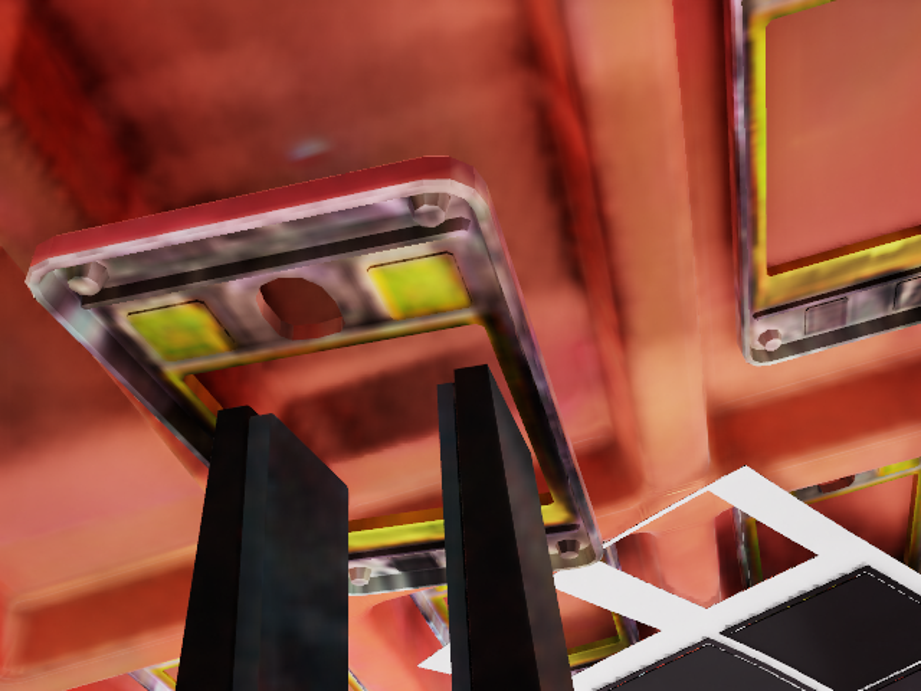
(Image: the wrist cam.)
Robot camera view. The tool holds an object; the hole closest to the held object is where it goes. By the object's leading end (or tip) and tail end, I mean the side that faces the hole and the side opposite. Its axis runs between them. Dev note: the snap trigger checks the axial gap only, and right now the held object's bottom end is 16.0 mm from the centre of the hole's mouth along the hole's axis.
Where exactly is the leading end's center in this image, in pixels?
(385, 426)

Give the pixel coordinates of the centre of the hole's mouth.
(403, 329)

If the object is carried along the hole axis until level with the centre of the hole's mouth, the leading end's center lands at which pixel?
(375, 344)

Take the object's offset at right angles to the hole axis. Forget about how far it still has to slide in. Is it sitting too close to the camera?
No

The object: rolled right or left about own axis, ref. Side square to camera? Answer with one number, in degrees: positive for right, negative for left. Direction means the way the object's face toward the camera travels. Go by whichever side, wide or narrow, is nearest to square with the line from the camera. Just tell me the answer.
-19

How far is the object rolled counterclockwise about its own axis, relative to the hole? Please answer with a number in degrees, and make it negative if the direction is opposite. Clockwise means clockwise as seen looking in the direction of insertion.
0

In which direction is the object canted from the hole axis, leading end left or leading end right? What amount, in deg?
7 deg right

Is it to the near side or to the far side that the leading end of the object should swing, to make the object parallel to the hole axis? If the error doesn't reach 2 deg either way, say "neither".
far side

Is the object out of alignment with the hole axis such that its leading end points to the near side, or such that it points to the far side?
near side

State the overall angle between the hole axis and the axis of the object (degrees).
10
